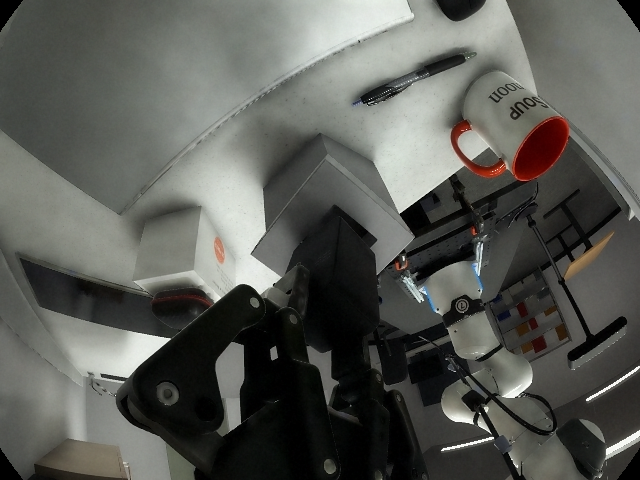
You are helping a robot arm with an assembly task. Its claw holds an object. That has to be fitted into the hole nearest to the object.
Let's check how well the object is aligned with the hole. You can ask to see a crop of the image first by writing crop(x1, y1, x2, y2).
crop(170, 140, 390, 360)
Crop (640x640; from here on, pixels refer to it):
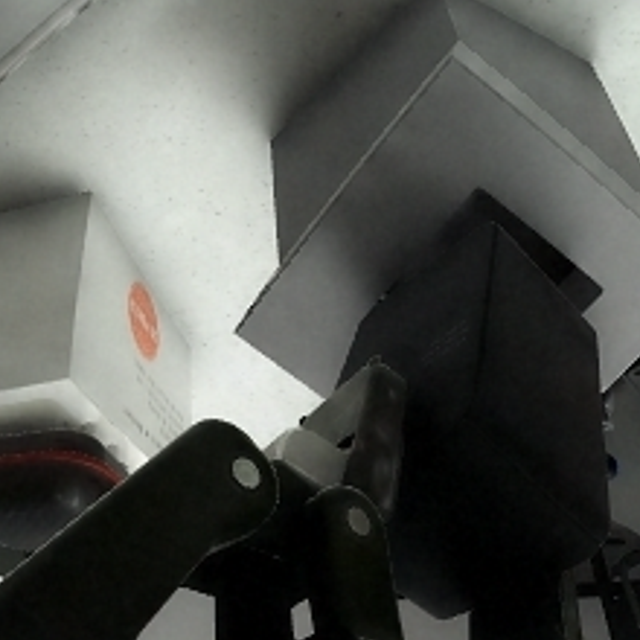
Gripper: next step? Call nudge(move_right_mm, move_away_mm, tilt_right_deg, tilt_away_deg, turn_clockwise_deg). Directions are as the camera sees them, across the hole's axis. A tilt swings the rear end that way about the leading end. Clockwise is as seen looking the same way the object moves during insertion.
nudge(0.3, -0.2, 3, -9, -9)
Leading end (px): (477, 316)
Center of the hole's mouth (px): (479, 308)
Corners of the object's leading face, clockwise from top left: (368, 307), (488, 217), (588, 326), (468, 401)
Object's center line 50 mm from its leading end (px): (459, 449)
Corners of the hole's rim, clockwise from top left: (478, 184), (605, 290), (479, 417), (355, 327)
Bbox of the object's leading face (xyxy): [368, 217, 588, 401]
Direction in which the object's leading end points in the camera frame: [0.12, -0.52, 0.84]
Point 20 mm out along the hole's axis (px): (478, 342)
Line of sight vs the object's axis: 34°
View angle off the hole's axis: 24°
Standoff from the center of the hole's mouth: 5 mm
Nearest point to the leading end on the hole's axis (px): (479, 316)
